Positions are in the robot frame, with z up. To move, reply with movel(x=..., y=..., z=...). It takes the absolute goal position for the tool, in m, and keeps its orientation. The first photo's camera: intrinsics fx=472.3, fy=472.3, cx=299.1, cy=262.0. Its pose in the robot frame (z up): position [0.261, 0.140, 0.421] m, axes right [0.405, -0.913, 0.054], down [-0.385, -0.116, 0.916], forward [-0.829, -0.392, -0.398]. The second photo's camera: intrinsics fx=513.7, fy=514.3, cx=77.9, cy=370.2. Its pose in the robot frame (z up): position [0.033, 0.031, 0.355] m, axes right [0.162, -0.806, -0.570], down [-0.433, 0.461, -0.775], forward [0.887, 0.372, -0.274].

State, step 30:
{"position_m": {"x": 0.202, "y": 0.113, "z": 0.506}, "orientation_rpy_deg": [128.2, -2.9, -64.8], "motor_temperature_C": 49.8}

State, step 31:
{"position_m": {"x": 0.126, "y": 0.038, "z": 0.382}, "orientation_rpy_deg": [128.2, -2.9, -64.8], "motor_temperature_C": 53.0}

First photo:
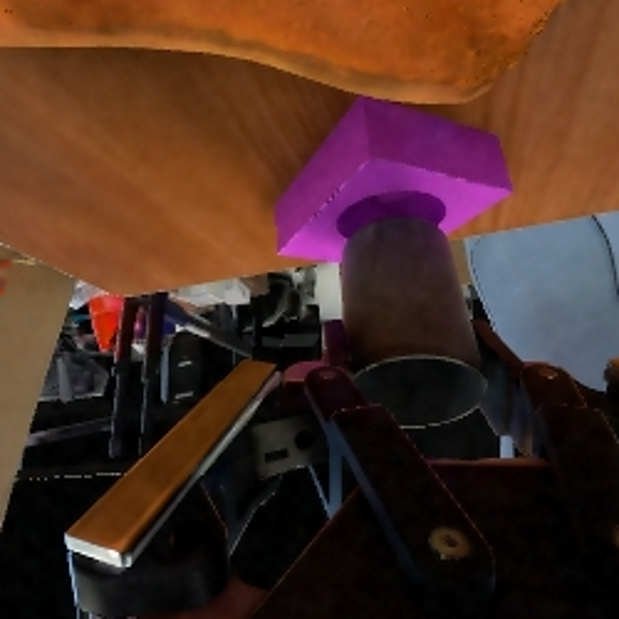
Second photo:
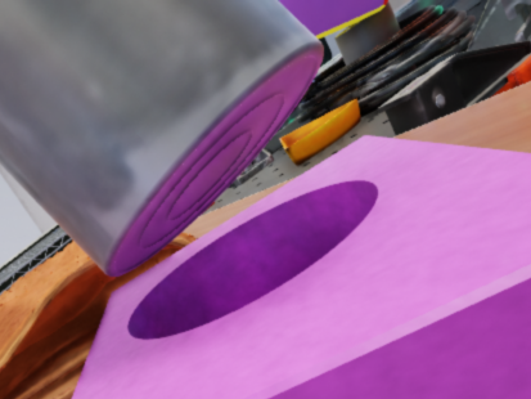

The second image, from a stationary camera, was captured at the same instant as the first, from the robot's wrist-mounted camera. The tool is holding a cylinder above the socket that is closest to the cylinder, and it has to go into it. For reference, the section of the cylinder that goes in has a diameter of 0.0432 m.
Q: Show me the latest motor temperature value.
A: 53.0 C

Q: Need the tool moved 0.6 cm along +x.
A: movel(x=0.132, y=0.038, z=0.382)
